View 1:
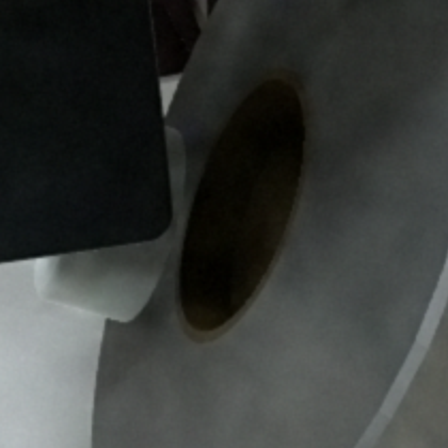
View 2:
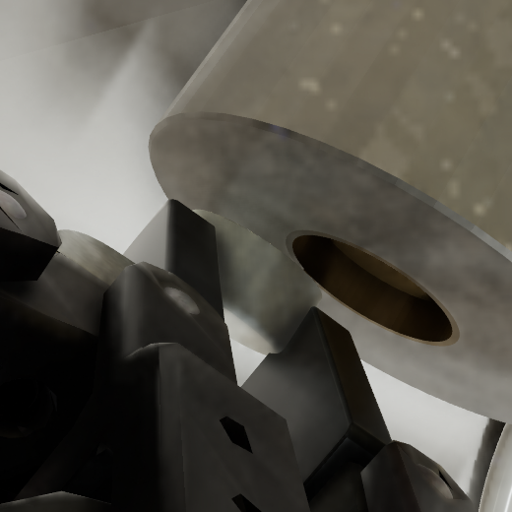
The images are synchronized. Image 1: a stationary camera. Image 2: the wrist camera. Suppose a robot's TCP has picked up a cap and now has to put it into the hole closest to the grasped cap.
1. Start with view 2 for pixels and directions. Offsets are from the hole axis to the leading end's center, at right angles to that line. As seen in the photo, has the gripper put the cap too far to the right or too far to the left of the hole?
It has put it too far to the left.
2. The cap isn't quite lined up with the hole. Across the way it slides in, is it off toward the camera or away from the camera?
away
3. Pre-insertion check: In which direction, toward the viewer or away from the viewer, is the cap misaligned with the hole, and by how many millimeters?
Away from the viewer, 5 mm
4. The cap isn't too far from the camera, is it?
Yes, it is.
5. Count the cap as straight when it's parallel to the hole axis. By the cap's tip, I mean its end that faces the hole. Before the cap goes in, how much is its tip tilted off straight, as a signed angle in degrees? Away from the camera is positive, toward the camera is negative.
-3°
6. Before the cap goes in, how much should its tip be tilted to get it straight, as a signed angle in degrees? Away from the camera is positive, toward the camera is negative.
+3°
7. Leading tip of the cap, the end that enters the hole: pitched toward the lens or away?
Toward the lens
